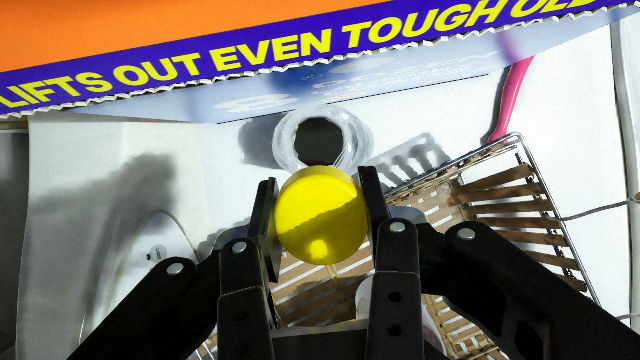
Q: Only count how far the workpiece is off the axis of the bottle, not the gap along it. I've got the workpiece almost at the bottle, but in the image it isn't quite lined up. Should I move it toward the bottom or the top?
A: top

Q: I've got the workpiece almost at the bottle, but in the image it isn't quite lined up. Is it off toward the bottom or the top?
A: bottom

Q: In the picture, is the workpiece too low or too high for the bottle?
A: It's too low in the picture.

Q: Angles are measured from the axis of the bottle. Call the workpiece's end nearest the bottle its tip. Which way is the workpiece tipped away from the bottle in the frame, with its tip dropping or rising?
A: rising

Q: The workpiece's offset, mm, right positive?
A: 3.6 mm
